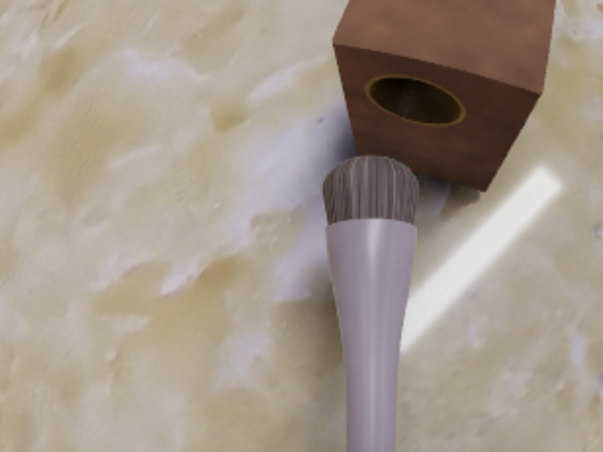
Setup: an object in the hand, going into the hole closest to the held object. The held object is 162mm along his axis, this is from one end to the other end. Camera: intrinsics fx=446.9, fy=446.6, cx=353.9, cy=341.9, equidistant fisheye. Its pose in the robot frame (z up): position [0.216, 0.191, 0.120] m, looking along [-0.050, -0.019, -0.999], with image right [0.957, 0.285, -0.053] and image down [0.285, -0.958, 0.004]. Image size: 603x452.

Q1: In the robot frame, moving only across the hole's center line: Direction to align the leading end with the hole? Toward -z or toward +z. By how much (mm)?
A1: -z, 5.8 mm
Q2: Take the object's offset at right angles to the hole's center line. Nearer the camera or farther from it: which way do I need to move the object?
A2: Farther from it.
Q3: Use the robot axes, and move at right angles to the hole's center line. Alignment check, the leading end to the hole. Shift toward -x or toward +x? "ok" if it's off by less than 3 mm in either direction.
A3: +x
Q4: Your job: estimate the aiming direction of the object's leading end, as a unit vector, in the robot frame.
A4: [-0.29, 0.96, 0.00]
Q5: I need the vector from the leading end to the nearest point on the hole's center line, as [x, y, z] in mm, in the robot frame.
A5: [4.2, 0.0, -5.8]
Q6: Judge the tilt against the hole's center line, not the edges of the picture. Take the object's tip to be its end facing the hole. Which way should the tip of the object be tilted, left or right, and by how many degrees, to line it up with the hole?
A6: Right, 17 degrees
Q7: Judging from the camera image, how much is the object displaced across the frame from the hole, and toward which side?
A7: 4.7 mm toward the left
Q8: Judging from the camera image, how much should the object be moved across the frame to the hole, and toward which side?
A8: 4.7 mm toward the right
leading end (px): (370, 159)
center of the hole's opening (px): (414, 101)
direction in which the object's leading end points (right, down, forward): [0.00, -1.00, 0.00]
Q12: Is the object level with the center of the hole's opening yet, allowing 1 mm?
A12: no
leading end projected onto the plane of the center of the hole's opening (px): (395, 81)
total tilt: 17°
